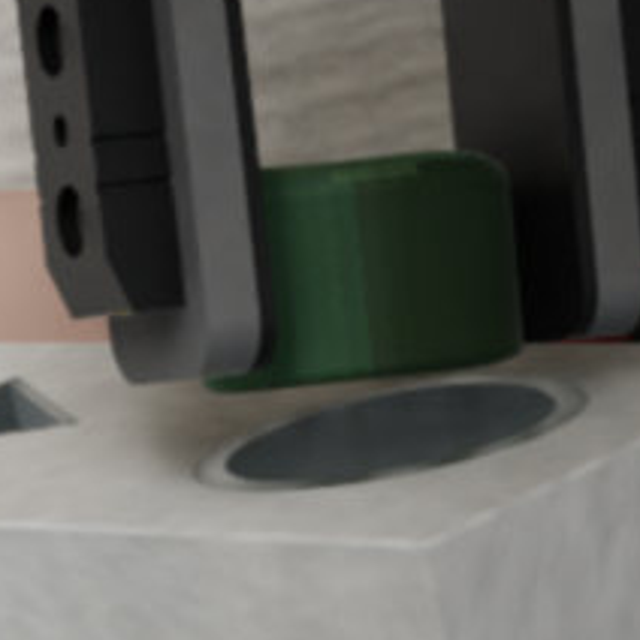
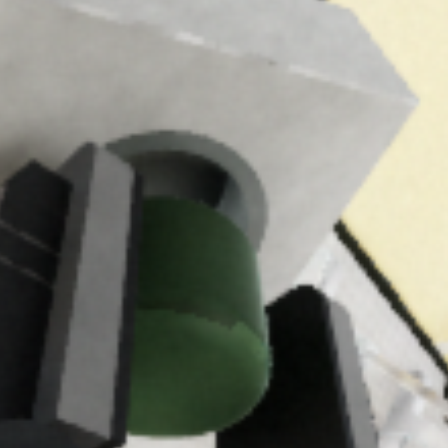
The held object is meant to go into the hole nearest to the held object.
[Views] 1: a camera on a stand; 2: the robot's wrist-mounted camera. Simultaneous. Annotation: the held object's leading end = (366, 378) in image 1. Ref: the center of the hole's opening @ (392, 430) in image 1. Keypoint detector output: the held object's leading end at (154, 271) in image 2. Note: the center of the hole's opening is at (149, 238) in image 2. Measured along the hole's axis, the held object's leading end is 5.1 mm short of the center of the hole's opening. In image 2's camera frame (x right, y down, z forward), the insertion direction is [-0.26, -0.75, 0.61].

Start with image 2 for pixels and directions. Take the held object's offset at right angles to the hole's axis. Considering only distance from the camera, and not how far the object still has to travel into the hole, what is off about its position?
It is too far from the camera

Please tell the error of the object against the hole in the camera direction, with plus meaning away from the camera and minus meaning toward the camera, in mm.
+2 mm

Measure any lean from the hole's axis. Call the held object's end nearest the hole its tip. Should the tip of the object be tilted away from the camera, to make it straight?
No

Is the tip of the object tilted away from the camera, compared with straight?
Yes

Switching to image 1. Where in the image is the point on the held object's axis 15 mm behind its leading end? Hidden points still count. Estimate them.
(349, 216)

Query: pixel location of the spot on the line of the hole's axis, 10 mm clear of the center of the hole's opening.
(370, 326)

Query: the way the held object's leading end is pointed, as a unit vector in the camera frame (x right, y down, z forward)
[0.10, 0.99, -0.02]

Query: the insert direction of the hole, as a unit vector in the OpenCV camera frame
[0.20, 0.97, 0.17]

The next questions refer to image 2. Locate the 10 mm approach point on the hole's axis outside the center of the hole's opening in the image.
(163, 289)

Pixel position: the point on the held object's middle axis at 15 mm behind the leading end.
(153, 357)

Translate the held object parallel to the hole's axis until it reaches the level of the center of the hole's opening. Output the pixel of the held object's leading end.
(147, 246)

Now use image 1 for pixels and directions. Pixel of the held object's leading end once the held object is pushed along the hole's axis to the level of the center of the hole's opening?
(377, 431)

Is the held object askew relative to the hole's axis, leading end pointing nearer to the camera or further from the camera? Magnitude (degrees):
Nearer, 11°

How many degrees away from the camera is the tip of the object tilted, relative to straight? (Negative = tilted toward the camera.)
-11°

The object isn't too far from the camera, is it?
Yes, it is.
